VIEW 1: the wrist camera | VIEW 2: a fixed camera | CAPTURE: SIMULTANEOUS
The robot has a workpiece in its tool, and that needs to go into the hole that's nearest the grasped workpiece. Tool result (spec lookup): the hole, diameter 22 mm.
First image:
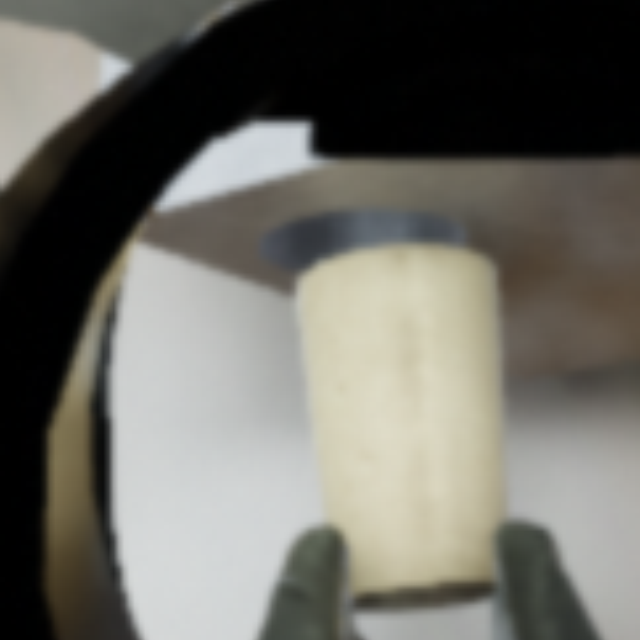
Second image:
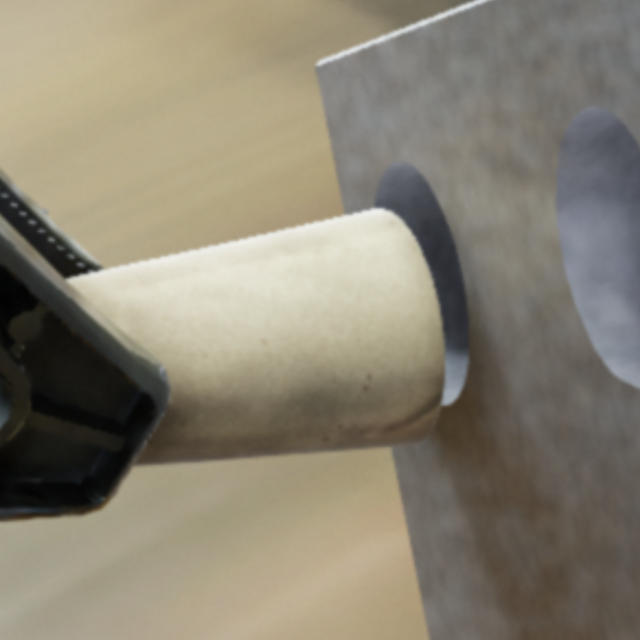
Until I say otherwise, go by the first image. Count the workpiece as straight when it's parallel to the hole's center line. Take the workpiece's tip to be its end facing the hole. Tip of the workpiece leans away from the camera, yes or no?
Yes
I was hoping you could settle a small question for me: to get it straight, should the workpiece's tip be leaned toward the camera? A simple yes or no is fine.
Yes
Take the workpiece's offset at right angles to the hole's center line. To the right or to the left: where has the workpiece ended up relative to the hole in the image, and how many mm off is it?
To the right, 3.4 mm
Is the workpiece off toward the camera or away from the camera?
away from the camera
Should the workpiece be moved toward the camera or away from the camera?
toward the camera
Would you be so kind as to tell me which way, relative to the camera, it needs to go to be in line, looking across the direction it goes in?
Toward the camera
